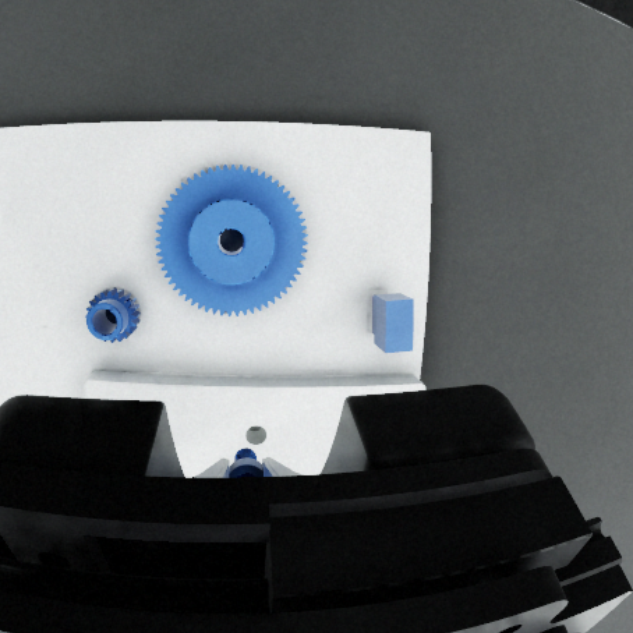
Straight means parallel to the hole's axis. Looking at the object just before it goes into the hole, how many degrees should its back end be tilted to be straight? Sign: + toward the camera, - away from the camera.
-11°

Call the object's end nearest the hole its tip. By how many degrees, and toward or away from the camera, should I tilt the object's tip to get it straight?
11 degrees, toward the camera.

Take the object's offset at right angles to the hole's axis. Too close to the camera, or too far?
Too close.

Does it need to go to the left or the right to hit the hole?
right
